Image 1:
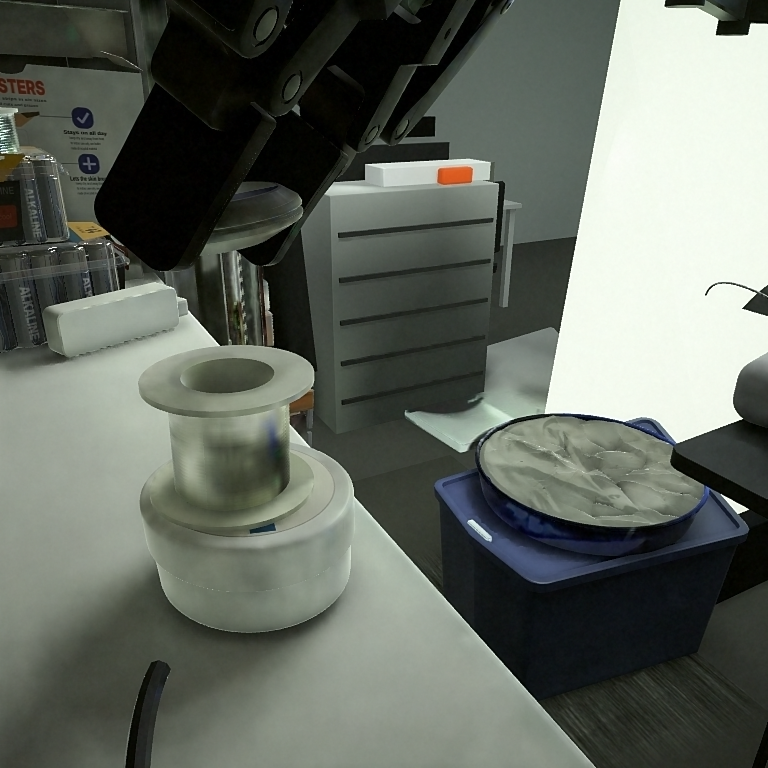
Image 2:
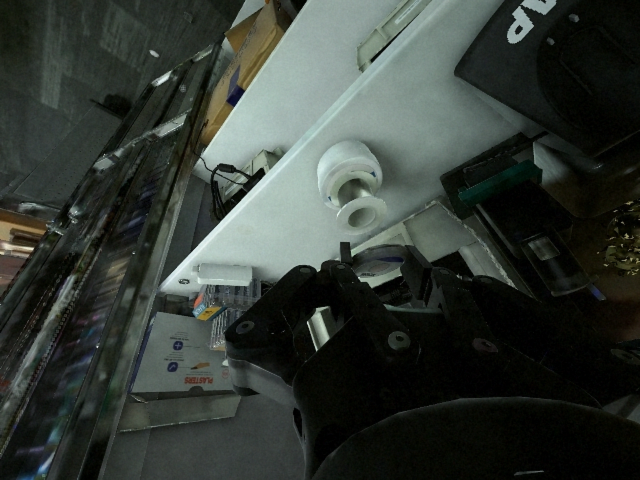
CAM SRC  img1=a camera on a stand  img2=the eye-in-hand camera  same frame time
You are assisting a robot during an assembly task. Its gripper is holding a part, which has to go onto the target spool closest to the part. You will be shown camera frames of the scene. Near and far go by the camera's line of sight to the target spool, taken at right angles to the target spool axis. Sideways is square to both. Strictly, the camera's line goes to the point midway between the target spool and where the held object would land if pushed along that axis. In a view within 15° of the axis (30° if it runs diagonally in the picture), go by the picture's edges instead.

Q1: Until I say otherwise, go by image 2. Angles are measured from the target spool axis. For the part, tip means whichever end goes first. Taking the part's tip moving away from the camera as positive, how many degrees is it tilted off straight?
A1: -6°
